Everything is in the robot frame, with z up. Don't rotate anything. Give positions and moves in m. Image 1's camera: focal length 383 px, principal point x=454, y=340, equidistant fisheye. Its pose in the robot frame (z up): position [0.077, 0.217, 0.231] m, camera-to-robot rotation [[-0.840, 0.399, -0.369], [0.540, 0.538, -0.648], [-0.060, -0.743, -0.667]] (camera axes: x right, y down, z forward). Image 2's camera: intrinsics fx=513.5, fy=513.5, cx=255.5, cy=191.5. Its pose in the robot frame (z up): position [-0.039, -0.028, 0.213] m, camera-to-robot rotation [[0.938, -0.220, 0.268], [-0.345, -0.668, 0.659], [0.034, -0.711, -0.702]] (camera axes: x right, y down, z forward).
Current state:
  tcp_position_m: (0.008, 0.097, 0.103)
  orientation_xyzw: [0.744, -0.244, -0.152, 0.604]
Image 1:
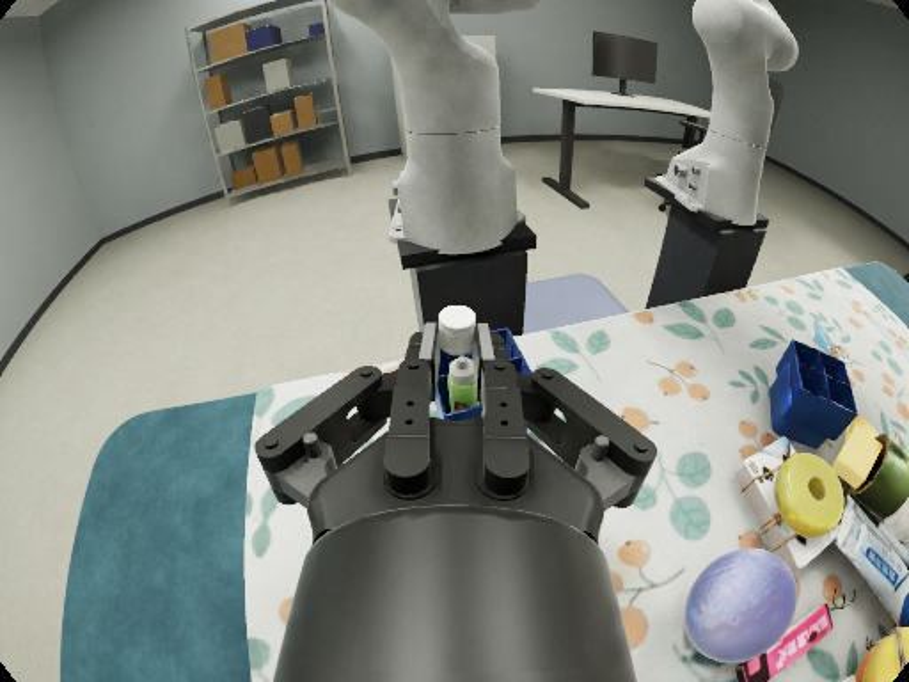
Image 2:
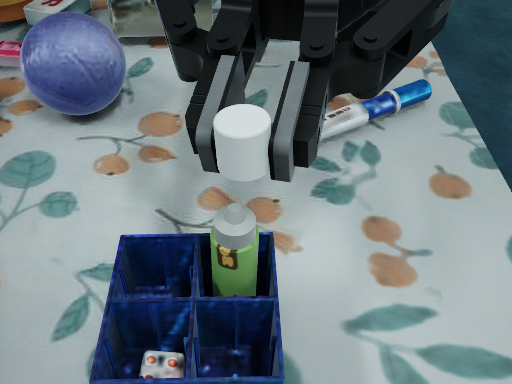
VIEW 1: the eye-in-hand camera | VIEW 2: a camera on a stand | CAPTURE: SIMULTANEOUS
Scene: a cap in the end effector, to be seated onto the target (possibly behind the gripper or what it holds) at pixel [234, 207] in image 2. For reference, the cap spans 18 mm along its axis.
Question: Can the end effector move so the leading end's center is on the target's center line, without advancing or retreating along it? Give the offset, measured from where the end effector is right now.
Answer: (-0.004, -0.003, 0.000)
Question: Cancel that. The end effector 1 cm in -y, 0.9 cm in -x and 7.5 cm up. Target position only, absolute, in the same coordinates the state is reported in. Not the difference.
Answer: (-0.001, 0.087, 0.178)
